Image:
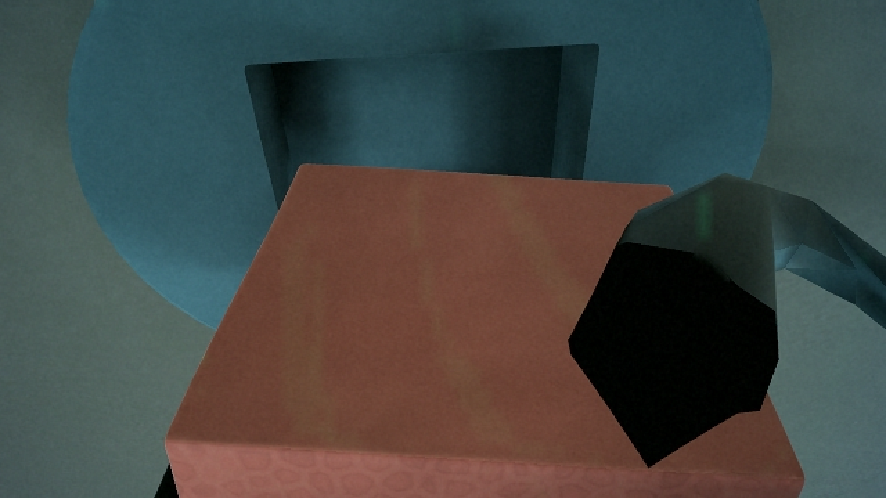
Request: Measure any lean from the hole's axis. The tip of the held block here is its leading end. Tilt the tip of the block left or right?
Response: Left
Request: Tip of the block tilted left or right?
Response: Right
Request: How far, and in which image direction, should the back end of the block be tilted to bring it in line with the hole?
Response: 7° to the right
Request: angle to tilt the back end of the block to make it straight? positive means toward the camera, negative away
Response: -15°
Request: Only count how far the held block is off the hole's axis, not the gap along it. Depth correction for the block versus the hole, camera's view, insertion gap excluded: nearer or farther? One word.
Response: nearer
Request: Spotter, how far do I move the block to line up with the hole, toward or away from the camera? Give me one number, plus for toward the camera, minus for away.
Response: +8 mm
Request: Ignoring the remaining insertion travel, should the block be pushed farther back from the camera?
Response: No.
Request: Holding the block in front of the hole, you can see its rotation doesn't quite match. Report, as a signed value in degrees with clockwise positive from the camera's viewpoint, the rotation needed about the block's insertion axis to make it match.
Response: -3 degrees
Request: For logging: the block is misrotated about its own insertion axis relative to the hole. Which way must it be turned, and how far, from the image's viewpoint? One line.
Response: counterclockwise 3 degrees
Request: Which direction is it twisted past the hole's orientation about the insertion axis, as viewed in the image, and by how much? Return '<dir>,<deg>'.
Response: clockwise,3
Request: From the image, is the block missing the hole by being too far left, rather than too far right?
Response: No
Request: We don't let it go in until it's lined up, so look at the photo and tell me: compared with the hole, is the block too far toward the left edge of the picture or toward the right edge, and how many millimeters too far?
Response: Toward the right edge, 5 mm
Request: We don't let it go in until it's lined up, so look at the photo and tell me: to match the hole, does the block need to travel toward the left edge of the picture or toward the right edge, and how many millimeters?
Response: Toward the left edge, 5 mm
